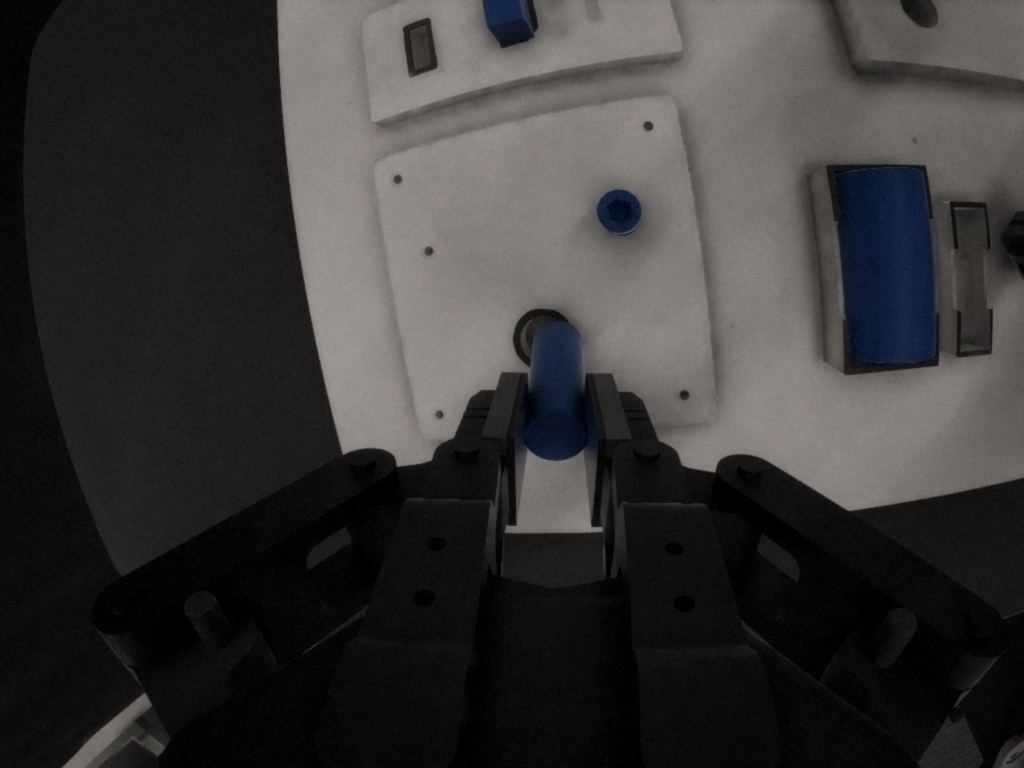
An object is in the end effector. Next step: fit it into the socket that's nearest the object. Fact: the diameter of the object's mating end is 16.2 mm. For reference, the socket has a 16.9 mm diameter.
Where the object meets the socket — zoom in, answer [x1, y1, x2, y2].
[440, 300, 650, 510]
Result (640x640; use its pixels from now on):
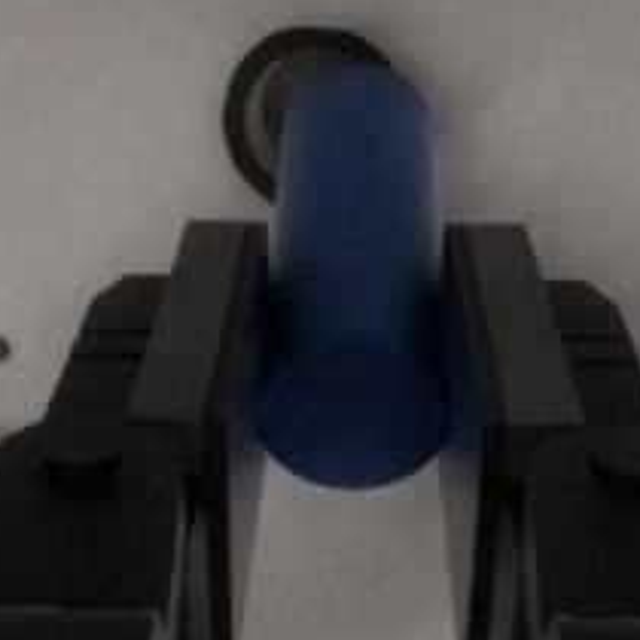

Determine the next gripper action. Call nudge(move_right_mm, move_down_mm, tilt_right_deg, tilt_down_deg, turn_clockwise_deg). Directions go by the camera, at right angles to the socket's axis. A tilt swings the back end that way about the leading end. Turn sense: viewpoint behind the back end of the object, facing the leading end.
nudge(-5.3, 0.5, -10, -17, 0)

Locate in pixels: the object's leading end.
[358, 128]

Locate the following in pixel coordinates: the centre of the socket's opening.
[318, 123]

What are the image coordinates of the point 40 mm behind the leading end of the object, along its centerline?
[353, 344]

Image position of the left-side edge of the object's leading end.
[284, 130]

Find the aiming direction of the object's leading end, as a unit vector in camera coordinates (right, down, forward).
[0.09, -0.54, 0.84]

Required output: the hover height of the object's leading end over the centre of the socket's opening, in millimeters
4.1 mm

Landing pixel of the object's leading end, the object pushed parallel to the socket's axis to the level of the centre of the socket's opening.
[365, 122]

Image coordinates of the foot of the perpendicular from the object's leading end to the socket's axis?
[310, 130]

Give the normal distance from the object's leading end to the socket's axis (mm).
5.4 mm
